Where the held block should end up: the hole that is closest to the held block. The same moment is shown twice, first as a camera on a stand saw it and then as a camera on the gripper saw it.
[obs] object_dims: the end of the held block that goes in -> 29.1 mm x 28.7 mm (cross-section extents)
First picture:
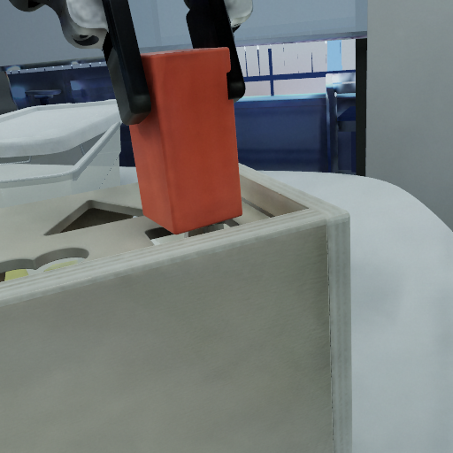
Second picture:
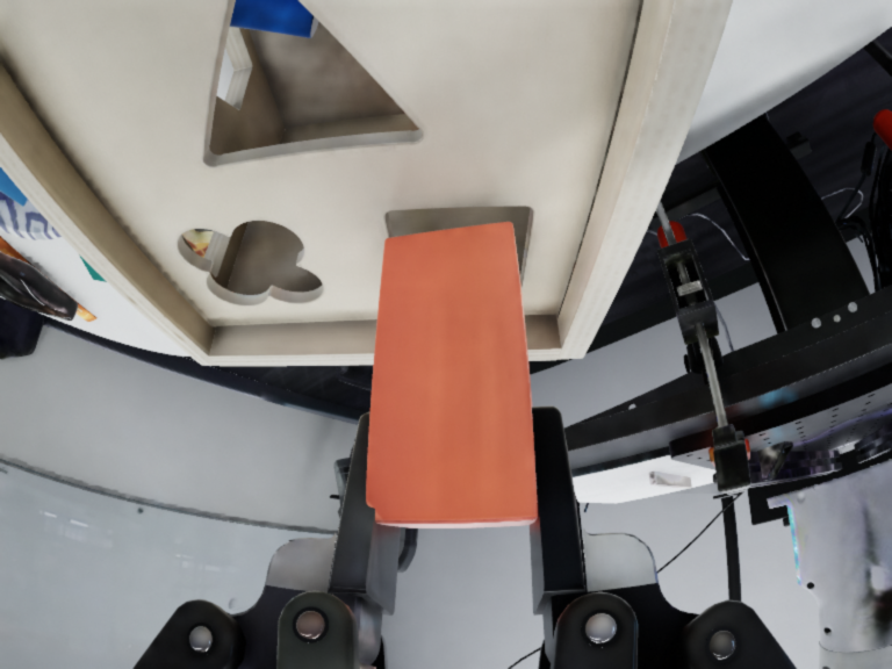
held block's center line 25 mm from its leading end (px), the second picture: [461, 359]
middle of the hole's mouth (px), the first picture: [198, 234]
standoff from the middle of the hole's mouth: 6.5 mm
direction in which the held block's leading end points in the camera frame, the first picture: [0.08, 0.93, 0.36]
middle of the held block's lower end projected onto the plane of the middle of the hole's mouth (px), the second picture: [458, 244]
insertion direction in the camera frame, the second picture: [0.00, -0.89, 0.46]
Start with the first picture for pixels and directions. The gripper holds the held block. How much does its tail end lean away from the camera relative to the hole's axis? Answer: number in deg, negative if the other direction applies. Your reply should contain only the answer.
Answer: 0
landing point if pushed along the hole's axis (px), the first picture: [193, 231]
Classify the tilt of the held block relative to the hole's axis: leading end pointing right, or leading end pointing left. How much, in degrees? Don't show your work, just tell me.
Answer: 1° left
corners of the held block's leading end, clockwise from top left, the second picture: [383, 236], [512, 217], [521, 289], [417, 301]
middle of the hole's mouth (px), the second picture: [460, 254]
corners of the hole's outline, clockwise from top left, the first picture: [143, 231], [223, 212], [259, 238], [168, 261]
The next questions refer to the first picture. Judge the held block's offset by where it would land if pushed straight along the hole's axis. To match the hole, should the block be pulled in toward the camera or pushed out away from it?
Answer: Pulled in
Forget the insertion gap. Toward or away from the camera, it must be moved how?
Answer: Toward the camera
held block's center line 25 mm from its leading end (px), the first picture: [184, 152]
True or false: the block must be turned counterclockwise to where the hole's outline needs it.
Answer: False
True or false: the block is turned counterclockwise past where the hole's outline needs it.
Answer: True
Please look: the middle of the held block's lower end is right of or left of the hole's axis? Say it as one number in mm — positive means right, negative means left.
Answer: -1.7
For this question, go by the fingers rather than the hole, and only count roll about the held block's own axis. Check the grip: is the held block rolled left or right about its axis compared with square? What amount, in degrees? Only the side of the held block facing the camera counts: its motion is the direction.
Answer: 7° right
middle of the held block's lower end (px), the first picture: [191, 216]
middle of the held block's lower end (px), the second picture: [458, 264]
